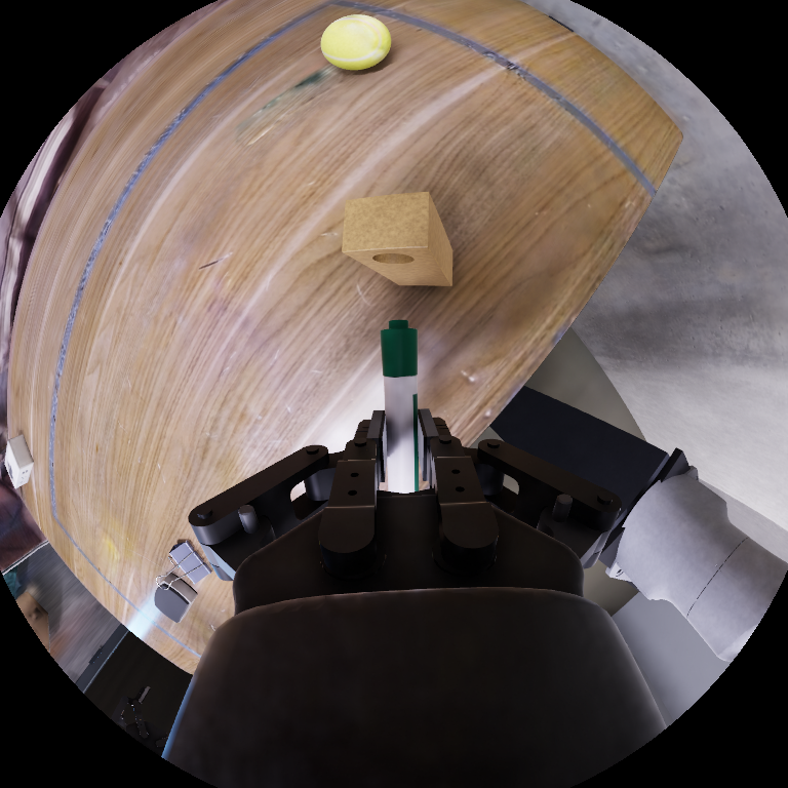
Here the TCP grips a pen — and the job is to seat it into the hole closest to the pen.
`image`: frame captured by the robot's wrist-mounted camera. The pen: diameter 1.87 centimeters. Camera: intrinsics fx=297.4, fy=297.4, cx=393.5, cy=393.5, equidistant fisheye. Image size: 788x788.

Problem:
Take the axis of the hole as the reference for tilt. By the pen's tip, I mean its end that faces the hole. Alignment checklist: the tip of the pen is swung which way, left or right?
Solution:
left

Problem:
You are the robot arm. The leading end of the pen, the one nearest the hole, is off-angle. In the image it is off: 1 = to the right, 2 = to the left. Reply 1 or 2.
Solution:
2

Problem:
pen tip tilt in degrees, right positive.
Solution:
-4.2

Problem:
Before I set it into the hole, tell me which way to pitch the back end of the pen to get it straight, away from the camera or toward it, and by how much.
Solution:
Away from the camera by 3.9°

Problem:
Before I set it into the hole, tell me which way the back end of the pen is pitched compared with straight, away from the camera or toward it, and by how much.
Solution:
Toward the camera by 3.9°

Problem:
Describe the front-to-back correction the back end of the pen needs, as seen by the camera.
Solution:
Leaning away from the camera

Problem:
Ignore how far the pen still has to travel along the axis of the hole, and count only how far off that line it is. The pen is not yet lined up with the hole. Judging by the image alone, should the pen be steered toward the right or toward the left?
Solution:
Toward the left
